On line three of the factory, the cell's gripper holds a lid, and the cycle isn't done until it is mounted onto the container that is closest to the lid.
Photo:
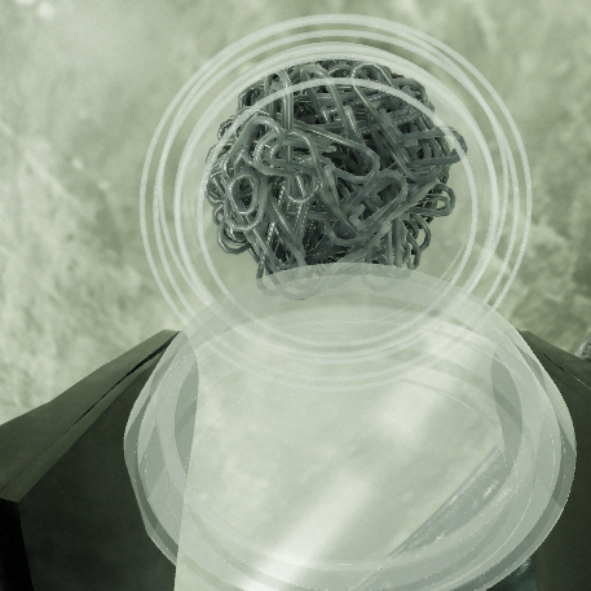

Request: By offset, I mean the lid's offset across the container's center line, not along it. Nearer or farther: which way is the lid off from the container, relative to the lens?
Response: Farther
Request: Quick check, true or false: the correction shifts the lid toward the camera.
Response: True
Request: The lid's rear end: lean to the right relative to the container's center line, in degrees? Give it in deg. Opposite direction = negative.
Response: -3
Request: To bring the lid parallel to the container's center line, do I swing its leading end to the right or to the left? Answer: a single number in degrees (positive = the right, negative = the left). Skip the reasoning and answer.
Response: -3
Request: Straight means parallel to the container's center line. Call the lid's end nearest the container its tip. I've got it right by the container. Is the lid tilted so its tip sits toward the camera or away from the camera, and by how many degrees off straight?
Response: Tip away from the camera, 4°
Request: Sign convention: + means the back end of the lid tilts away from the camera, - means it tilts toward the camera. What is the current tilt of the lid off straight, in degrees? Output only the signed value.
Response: -4
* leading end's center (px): [349, 454]
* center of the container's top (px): [339, 225]
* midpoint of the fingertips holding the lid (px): [345, 327]
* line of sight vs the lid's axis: 41 degrees
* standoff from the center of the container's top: 15.6 mm
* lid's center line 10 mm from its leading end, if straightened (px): [355, 506]
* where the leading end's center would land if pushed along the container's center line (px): [341, 390]
